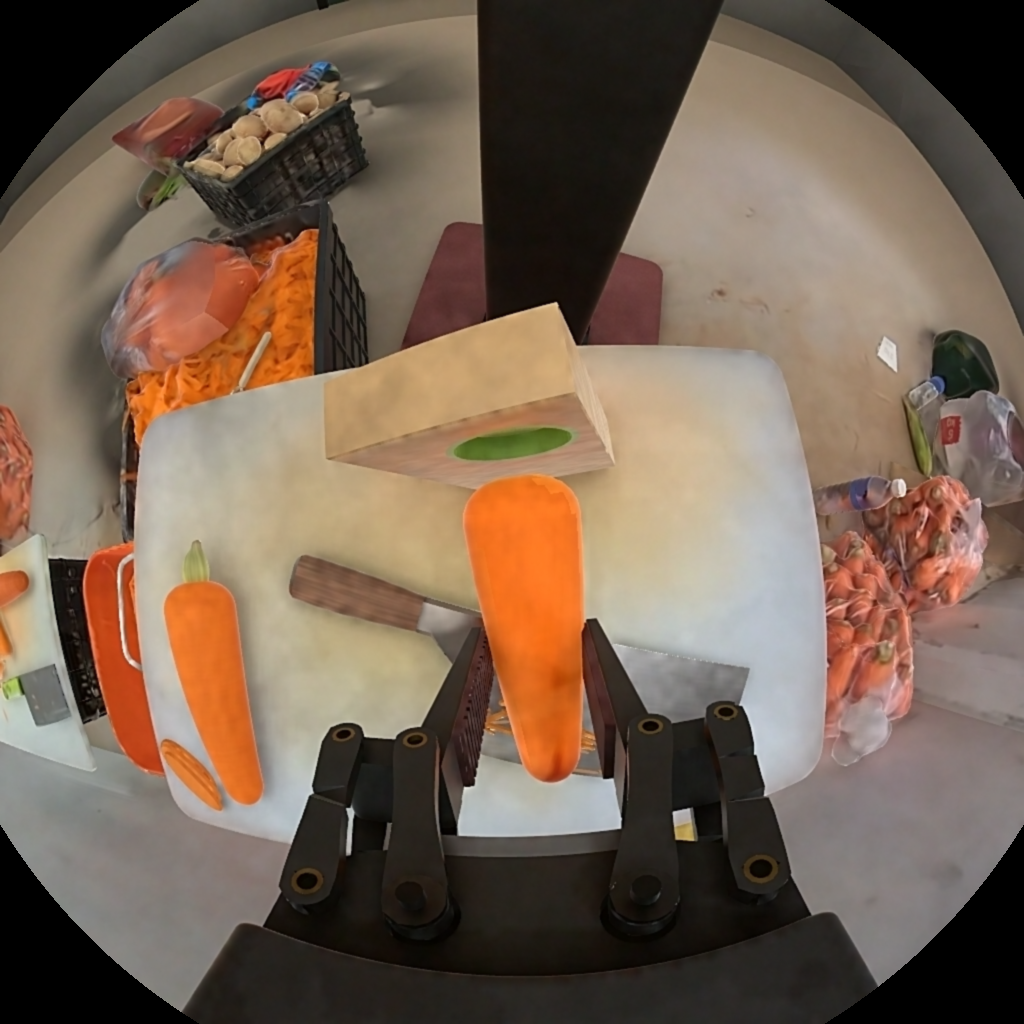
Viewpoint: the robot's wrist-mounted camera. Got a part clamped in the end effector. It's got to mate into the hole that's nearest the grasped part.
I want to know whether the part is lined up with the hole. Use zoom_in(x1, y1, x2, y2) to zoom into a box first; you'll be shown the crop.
zoom_in(270, 310, 800, 840)
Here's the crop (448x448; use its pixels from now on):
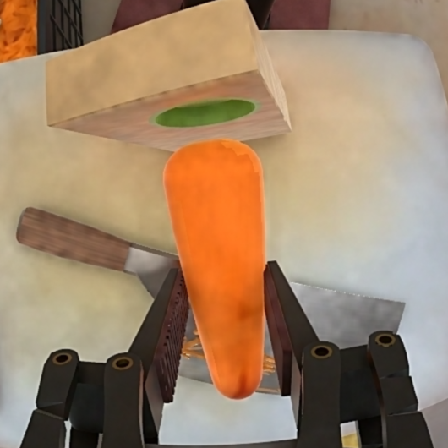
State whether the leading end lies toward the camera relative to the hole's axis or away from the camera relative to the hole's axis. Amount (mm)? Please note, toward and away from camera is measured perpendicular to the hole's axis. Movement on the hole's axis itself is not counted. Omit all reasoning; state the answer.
Away, 9 mm
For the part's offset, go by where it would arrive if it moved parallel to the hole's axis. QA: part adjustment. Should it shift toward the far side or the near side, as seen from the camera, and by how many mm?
Near side, 9 mm
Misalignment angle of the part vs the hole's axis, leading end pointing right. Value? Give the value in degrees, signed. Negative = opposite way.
1
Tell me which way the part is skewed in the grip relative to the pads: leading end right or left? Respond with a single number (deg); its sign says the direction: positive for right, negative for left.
-2
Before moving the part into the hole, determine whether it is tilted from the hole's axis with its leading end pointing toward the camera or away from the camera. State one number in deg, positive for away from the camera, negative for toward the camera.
-8
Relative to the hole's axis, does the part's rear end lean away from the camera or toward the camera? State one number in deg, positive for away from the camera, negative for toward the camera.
8
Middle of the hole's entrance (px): [205, 114]
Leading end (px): [208, 140]
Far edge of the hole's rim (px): [206, 125]
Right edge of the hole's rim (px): [255, 108]
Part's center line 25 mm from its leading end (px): [215, 194]
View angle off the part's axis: 89°
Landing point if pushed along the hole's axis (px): [205, 119]
